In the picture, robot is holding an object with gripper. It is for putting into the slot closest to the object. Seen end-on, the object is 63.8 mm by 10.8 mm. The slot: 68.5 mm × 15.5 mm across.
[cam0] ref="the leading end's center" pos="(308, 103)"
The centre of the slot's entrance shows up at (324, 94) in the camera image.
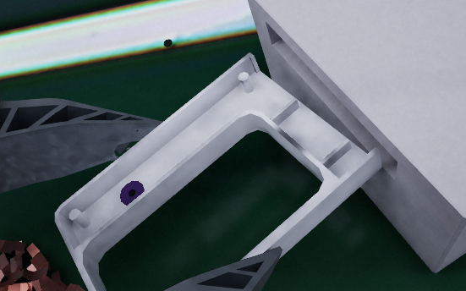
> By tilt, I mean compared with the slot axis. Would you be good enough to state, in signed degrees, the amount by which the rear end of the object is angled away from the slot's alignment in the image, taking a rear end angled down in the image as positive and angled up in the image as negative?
+6.3°
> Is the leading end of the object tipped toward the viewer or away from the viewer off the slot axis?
Away
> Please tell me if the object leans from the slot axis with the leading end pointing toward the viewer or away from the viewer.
Away
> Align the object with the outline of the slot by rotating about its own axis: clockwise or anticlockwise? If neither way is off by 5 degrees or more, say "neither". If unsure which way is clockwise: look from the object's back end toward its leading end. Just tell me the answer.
Clockwise
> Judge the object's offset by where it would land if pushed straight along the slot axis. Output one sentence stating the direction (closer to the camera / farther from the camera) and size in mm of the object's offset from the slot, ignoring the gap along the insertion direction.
The object is 6.0 mm farther from the camera.
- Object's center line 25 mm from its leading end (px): (255, 148)
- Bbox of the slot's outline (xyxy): [265, 21, 397, 180]
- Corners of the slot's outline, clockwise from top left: (265, 21), (397, 161), (394, 180), (271, 45)
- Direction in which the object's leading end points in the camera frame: [0.77, -0.62, 0.13]
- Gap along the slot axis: 5.0 mm
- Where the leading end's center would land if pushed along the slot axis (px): (320, 95)
